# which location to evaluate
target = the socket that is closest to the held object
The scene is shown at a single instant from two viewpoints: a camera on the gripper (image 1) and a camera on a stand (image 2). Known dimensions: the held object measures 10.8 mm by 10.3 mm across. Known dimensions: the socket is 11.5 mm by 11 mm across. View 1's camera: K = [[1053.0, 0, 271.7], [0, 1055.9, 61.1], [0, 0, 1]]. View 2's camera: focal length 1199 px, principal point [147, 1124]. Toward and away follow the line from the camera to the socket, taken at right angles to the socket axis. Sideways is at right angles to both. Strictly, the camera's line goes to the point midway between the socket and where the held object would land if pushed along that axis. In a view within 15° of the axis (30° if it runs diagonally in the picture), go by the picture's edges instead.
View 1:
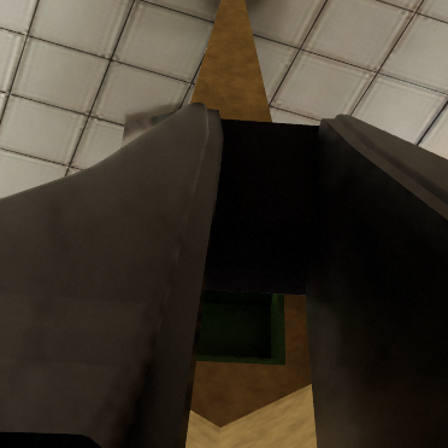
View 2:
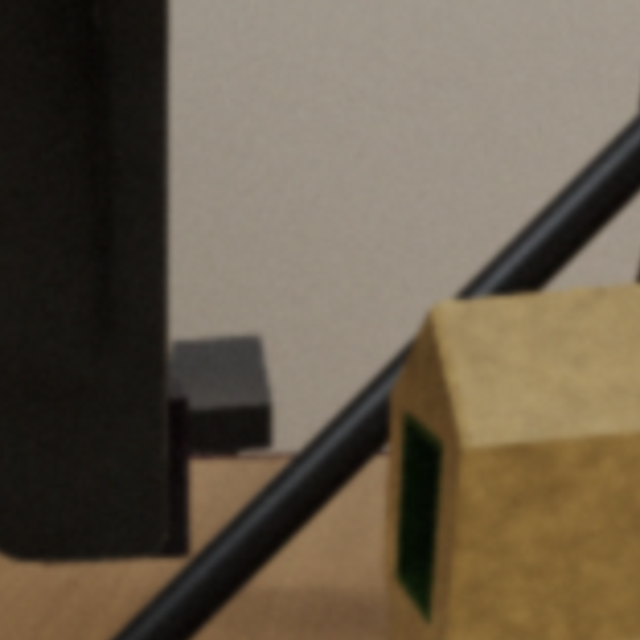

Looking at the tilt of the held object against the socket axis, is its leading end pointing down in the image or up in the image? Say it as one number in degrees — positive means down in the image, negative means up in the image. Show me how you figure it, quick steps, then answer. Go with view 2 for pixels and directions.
Leading end at [185, 464]
10 mm back along its center line: [52, 471]
If it were straight, that would be at [53, 476]
The difference has a component of 5.4 px up in the image
At about 15.1 px/mm, that's 5.4 / 15.1 = 0.4 mm
Its rear end leans asin(0.4 / 10) = 2° that way, so its leading end points down in the image
Answer: 2
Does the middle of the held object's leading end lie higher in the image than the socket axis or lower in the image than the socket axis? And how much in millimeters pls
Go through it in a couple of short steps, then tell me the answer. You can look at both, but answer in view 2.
Leading end at [185, 464], socket at [417, 516]
Gap along the axis ≈ 17.5 mm
Pushed straight in, it lands at [417, 442]
Its miss has a component of 74.0 px up in the image
Scale that way ≈ 14.88 px/mm
Offset = 74.0 / 14.88 = 5.0 mm
Answer: 5.0 mm higher
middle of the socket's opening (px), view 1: [224, 310]
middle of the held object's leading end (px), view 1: [253, 245]
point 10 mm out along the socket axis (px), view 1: [231, 252]
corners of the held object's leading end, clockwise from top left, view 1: [196, 196], [310, 204], [313, 296], [191, 289]
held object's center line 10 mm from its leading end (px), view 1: [265, 175]
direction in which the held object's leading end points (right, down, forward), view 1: [-0.11, 0.71, 0.69]
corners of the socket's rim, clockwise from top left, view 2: [405, 420], [440, 451], [428, 614], [397, 571]
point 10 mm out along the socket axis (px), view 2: [287, 528]
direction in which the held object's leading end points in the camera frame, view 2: [1.00, -0.06, 0.01]
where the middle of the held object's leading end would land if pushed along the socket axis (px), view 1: [237, 350]
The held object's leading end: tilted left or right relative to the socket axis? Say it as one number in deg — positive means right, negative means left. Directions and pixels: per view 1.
0
